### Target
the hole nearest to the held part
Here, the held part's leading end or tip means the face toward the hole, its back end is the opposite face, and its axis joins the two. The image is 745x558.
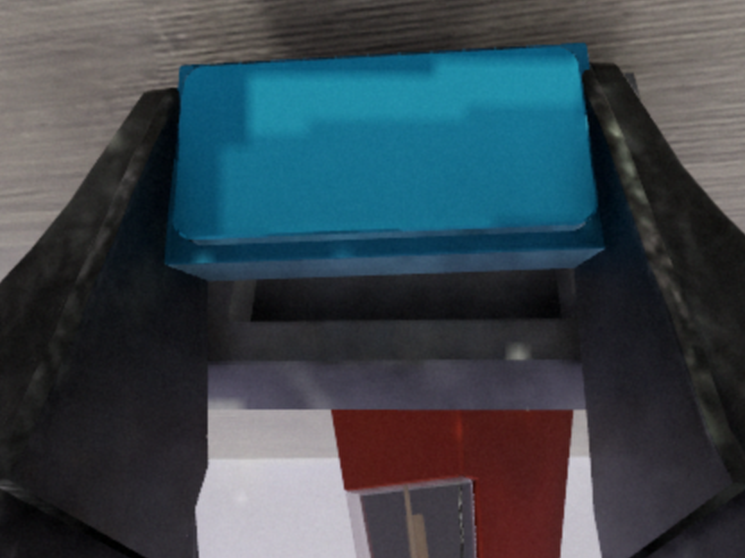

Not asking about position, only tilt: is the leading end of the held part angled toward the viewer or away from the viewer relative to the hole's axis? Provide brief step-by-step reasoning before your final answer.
Leading end at (389, 183)
20 mm back along its center line: (381, 148)
If it were straight, that would be at (378, 113)
The difference has a component of 31.4 px toward the viewer
At about 5.3 px/mm, that's 31.4 / 5.3 = 5.9 mm
Its back end leans asin(5.9 / 20) = 17° that way, so its leading end points away from the viewer
Answer: away

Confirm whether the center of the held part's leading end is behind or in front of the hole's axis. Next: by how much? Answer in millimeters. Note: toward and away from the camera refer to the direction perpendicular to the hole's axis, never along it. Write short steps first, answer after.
Leading end at (389, 183), hole at (398, 240)
Gap along the axis ≈ 21.5 mm
Pushed straight in, it lands at (398, 240)
Its miss has a component of 0.6 px toward the viewer
Scale that way ≈ 4.39 px/mm
Offset = 0.6 / 4.39 = 0.1 mm
Answer: in front, 0.1 mm

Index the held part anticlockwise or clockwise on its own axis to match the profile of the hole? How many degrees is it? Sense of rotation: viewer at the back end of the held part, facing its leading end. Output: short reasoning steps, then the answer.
Across its leading end, its midline runs from (212, 191) to (573, 175)
Matched to the hole, that would run from (212, 187) to (573, 180)
So it's rolled about 2° anticlockwise
Answer: clockwise, 2°

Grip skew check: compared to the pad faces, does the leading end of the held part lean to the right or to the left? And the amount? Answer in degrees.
left, 1°

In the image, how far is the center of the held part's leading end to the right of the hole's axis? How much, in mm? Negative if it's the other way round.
-0.1
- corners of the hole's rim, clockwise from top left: (251, 175), (553, 166), (576, 318), (227, 321)
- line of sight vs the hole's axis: 28°
